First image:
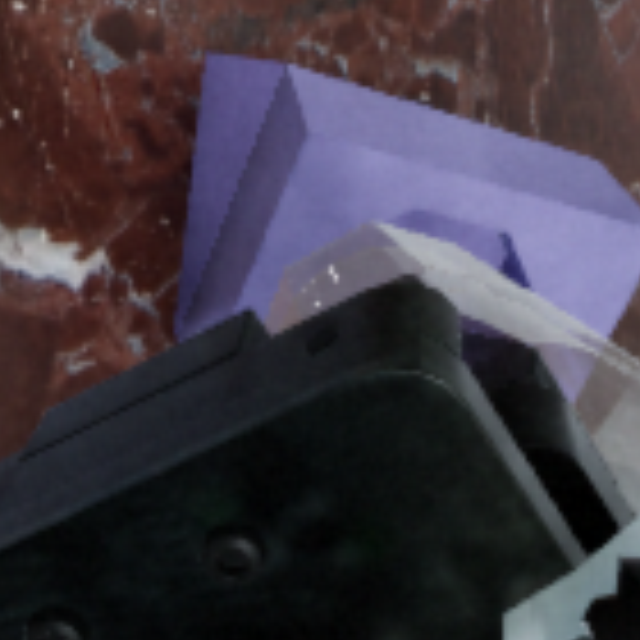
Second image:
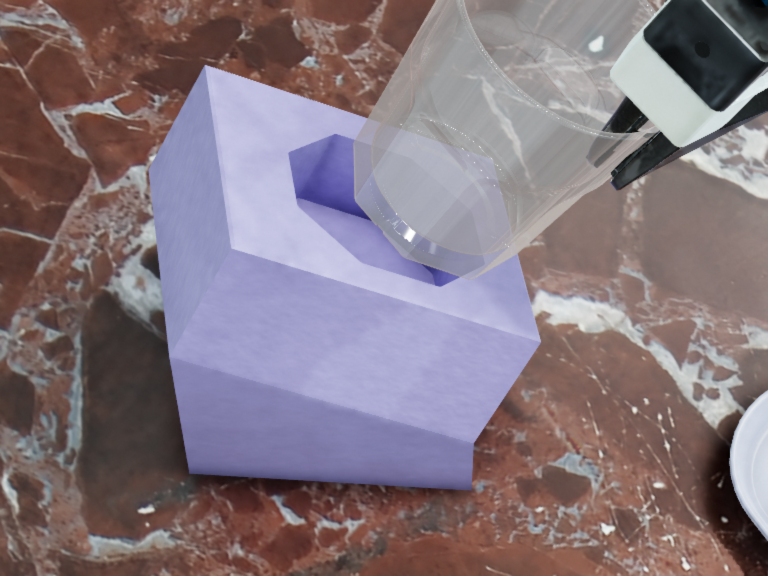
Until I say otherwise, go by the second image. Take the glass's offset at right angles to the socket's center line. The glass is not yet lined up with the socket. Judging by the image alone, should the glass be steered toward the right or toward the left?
Toward the left

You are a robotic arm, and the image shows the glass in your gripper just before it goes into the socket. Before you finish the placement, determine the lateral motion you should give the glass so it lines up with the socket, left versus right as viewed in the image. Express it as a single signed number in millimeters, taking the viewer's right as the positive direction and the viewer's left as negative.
-11.8 mm

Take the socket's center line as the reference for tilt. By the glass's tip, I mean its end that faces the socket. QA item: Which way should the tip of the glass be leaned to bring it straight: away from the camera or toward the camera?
The tip should be leaned 11° toward the camera.

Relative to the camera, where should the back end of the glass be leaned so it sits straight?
Away from the camera

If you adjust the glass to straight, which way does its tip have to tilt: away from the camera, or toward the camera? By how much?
Toward the camera, 11 degrees

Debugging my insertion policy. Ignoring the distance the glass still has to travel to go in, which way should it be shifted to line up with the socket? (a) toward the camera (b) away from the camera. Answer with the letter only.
a

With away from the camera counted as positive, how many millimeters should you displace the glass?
-7.0 mm

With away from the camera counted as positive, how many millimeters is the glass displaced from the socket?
7.0 mm

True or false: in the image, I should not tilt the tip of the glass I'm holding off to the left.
True
